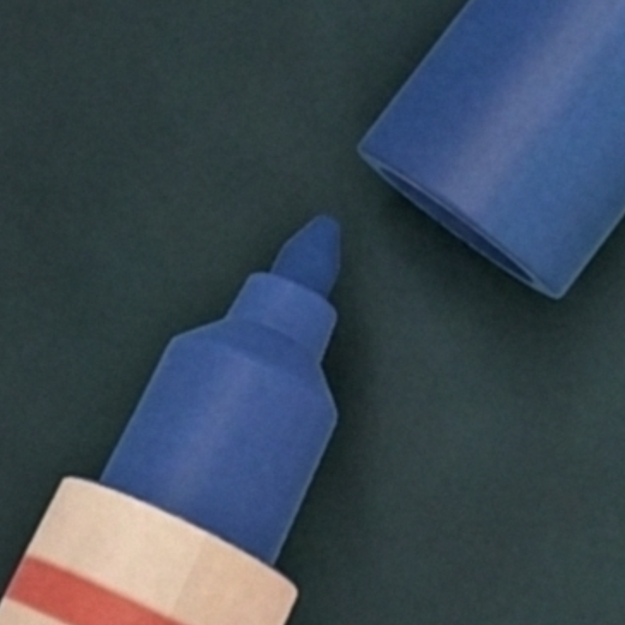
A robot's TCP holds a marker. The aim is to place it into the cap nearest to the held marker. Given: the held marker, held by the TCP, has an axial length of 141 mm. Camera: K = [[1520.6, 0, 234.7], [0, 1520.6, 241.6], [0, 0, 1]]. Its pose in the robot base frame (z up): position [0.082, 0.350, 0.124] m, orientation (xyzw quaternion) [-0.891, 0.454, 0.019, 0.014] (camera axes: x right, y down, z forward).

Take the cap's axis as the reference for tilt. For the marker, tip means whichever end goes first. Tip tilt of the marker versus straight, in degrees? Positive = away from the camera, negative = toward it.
+18°
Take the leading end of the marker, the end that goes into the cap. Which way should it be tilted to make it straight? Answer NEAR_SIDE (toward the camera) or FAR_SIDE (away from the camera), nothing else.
NEAR_SIDE
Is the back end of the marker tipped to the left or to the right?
right
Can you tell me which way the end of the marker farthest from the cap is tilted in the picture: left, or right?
Right
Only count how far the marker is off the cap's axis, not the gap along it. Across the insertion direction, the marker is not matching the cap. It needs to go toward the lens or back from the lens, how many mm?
Back from the lens, 3 mm.
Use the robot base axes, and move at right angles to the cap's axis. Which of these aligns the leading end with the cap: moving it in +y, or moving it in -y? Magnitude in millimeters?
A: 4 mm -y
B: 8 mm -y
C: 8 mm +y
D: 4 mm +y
B
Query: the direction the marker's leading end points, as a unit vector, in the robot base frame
[0.94, 0.17, -0.31]
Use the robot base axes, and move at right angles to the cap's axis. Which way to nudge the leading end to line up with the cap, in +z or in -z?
-z
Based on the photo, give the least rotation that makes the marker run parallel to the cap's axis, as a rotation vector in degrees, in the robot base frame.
[0, -18, -11]
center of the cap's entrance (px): [455, 224]
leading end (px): [330, 218]
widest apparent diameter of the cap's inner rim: 186 px
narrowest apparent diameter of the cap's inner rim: 13 px
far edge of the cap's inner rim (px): [449, 227]
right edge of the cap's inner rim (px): [530, 280]
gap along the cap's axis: 5 mm
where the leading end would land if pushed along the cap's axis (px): [374, 160]
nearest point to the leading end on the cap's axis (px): [411, 281]
